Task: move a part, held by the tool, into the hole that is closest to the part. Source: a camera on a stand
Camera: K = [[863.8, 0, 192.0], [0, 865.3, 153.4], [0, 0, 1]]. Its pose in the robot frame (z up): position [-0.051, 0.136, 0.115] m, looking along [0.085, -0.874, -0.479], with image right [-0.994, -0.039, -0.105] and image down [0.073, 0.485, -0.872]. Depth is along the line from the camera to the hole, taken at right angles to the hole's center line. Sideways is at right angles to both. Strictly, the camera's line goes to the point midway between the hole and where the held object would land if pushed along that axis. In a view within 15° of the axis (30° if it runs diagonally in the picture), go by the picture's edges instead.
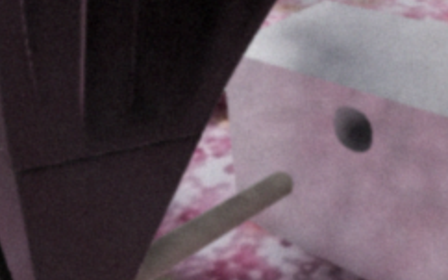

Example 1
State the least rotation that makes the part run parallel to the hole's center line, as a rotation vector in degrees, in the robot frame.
[0, 0, 0]
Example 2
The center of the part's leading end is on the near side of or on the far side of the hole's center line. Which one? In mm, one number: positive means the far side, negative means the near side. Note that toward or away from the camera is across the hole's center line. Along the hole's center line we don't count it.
1
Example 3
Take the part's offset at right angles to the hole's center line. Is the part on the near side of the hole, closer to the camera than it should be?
No
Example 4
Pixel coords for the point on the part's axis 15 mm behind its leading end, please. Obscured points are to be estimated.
[224, 217]
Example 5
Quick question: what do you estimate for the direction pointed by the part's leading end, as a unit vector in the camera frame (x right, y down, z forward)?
[0.74, -0.39, 0.55]
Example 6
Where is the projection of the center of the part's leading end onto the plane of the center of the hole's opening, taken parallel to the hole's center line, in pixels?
[353, 140]
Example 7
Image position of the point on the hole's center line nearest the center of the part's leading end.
[284, 170]
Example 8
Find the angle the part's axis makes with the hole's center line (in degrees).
0
